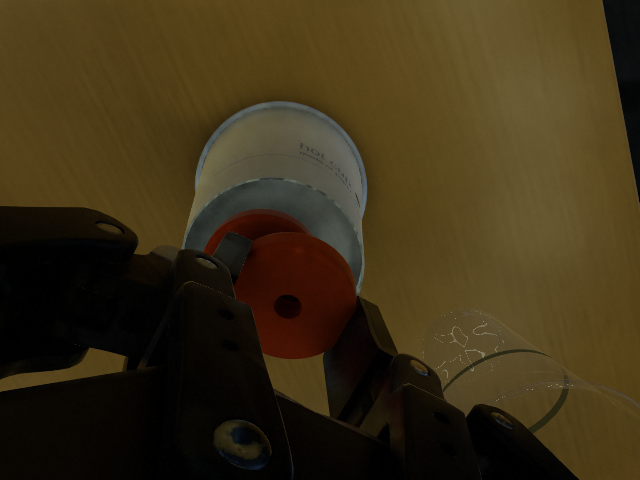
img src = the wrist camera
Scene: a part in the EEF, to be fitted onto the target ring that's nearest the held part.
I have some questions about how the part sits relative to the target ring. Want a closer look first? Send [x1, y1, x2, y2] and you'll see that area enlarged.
[150, 150, 440, 440]
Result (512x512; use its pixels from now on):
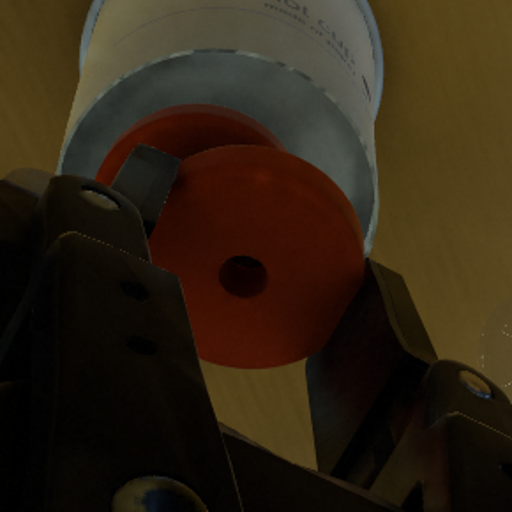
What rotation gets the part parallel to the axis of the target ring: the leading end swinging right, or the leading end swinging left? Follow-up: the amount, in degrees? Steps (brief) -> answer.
Leading end at x=250, y=244
10 mm back along its center line: x=242, y=277
If it were straight, that would be at x=249, y=270
The difference has a component of 6.1 px left
At about 6.47 px/mm, that's 6.1 / 6.47 = 0.9 mm
Its rear end leans asin(0.9 / 10) = 5° that way, so its leading end points right
So: 5° left
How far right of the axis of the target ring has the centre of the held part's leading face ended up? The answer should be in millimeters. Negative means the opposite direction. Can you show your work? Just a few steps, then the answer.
Leading end at x=250, y=244, target ring at x=196, y=220
Gap along the axis ≈ 9.0 mm
Pushed straight on, it lands at x=250, y=223
Its miss has a component of 54.2 px right
Scale that way ≈ 5.79 px/mm
Offset = 54.2 / 5.79 = 9.4 mm
So: 9.4
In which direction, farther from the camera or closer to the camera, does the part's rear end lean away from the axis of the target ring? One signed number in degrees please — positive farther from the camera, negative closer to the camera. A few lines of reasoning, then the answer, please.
If it were straight, the part would be seen about 23° from end-on
It's seen about 32° from end-on
Its rear end leans 32 - 23 = 9° farther from the camera, so its leading end points closer to the camera
So: 9
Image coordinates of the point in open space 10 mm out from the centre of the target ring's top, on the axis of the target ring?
x=192, y=243
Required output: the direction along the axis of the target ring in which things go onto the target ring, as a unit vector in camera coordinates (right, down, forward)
[-0.04, -0.31, 0.95]
